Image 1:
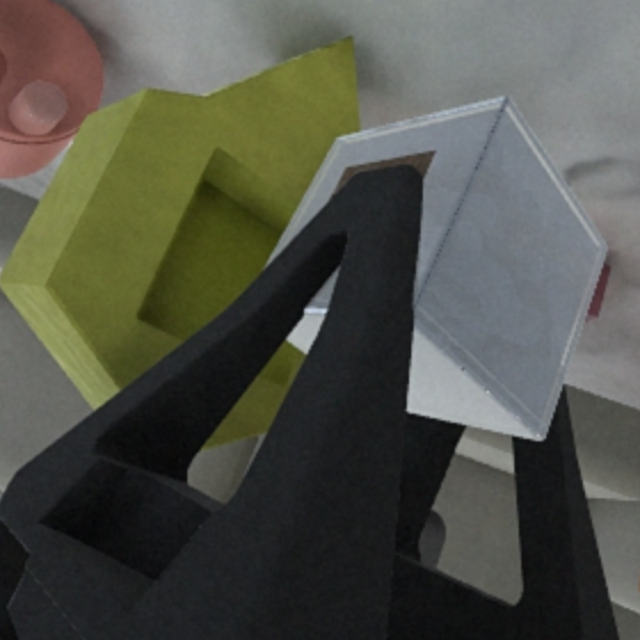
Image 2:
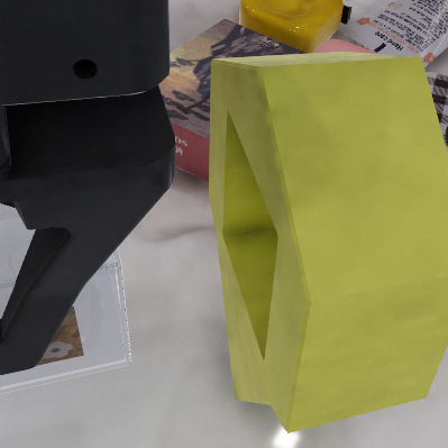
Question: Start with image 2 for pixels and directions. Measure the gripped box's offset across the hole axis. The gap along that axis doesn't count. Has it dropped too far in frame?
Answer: No
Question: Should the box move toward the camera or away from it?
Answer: toward
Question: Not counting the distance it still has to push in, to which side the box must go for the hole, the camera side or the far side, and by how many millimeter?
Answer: To the camera side, 6.6 mm.
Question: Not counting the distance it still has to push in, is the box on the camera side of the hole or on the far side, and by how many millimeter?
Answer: On the far side, 6.6 mm.
